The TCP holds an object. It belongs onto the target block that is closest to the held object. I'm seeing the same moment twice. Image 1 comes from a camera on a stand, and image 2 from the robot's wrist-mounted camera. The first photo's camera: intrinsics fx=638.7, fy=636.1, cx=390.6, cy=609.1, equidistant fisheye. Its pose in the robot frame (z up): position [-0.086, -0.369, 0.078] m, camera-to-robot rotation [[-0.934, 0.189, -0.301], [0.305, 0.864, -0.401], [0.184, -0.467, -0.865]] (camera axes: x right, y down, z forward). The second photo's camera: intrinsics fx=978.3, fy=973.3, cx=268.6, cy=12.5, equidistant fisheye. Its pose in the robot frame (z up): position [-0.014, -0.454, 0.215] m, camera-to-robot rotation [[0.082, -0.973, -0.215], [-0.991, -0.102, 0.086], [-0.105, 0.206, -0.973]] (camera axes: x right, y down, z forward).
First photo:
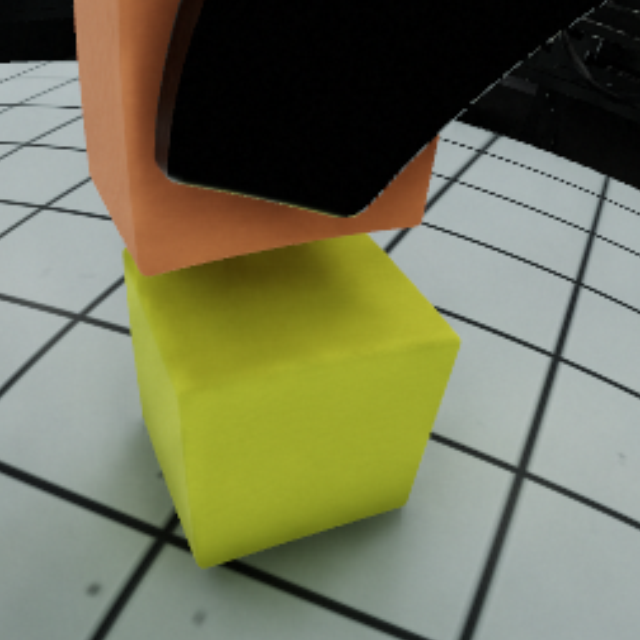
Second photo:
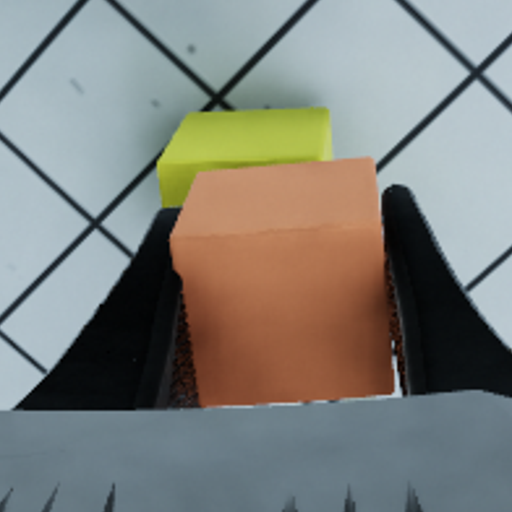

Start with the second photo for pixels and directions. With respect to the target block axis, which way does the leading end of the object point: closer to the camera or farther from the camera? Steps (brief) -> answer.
Leading end at [293, 242]
30 mm back along its center line: [285, 312]
If it were straight, that would be at [279, 317]
The difference has a component of 6.3 px closer to the camera
At about 5.06 px/mm, that's 6.3 / 5.06 = 1.2 mm
Its rear end leans asin(1.2 / 30) = 2° that way, so its leading end points farther from the camera
Final answer: Farther
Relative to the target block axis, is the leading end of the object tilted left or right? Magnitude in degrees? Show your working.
Leading end at [293, 242]
30 mm back along its center line: [285, 312]
If it were straight, that would be at [279, 317]
The difference has a component of 5.3 px right
At about 5.95 px/mm, that's 5.3 / 5.95 = 0.9 mm
Its rear end leans asin(0.9 / 30) = 2° that way, so its leading end points left
Final answer: Left, 2°
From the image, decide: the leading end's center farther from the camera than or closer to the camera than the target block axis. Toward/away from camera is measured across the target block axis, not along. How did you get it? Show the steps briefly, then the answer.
The second photo: leading end at [293, 242], target block at [244, 237]
The first photo: leading end at [240, 193], target block at [280, 280]
Let g be the gap along the axis, d the offset away from the second photo's camera, and s the offset to the right in the second photo
s ≈ 9.8 mm
In the second photo it looks -1.8 mm out along the axis: 0.44 g + 0.9 d - 0.05 s = -1.8
In the first photo it looks 11.5 mm out along the axis: 0.84 g + 0.05 d + 0.54 s = 11.5
Solving: g = 7.7 mm, d = -5.2 mm
Final answer: Closer
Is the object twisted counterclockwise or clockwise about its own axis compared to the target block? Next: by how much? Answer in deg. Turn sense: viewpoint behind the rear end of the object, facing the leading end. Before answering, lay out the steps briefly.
Across its leading end, its midline runs from [207, 249] to [381, 234]
Matched to the target block, that would run from [206, 245] to [381, 238]
So it's rolled about 3° counterclockwise
Final answer: Counterclockwise, 3°
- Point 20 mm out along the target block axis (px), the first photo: [296, 133]
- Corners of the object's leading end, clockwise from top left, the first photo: [89, 179], [306, 140], [424, 229], [142, 283]
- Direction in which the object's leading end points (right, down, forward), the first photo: [-0.14, 0.49, 0.86]
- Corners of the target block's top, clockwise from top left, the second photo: [154, 161], [322, 156], [332, 308], [172, 309]
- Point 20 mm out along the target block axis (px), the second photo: [230, 281]
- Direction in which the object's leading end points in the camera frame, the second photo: [0.07, -0.17, 0.98]
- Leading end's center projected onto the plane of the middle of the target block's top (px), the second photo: [296, 226]
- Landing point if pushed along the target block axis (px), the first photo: [238, 243]
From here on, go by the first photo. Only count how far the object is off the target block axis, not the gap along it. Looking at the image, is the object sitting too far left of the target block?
Yes
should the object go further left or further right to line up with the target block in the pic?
further right
